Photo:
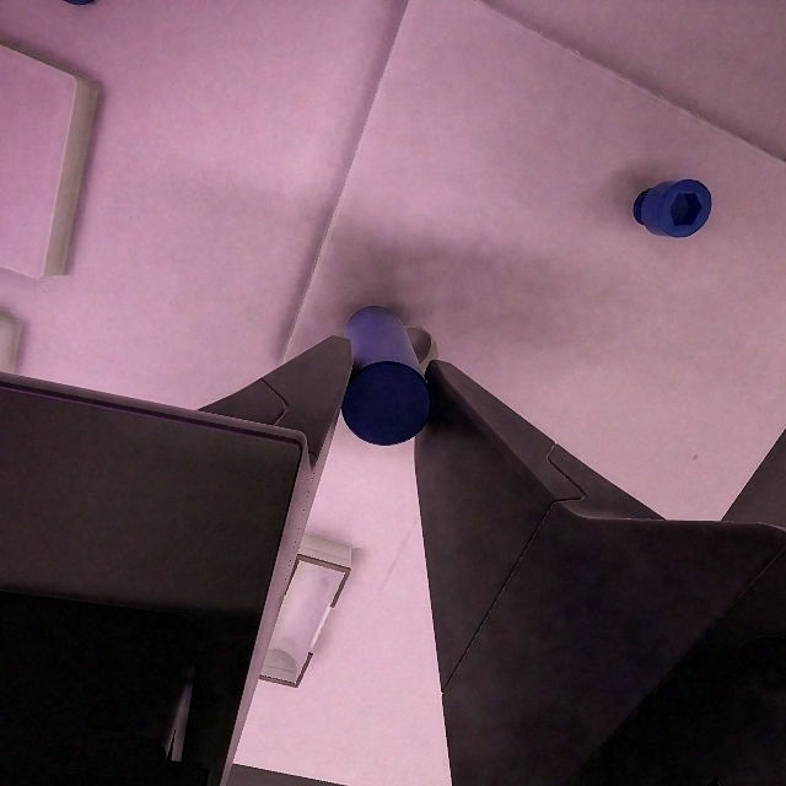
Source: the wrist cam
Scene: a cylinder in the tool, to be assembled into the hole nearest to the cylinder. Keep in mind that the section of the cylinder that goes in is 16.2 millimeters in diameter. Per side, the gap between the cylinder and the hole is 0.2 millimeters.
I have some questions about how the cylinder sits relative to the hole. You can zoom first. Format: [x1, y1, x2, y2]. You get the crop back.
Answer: [270, 210, 490, 430]
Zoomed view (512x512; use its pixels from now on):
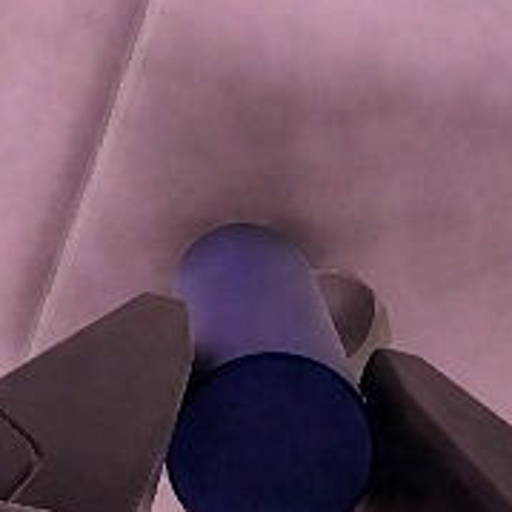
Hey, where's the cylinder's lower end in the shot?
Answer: [243, 292]
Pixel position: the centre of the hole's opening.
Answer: [320, 339]
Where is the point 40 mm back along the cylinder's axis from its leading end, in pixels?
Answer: [262, 409]
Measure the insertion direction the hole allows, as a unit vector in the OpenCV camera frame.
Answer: [-0.07, -0.35, 0.93]
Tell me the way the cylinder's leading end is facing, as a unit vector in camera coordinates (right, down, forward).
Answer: [-0.07, -0.35, 0.94]
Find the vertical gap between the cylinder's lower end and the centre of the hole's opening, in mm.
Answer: 2.3 mm
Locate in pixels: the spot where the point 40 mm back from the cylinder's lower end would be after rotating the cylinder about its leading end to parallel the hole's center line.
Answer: [260, 411]
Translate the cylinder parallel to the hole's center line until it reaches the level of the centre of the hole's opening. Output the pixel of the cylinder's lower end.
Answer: [242, 287]
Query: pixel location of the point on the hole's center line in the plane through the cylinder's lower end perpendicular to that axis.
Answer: [321, 345]
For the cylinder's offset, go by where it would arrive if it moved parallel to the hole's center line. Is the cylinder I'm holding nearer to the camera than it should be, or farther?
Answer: It's nearer than it should be.
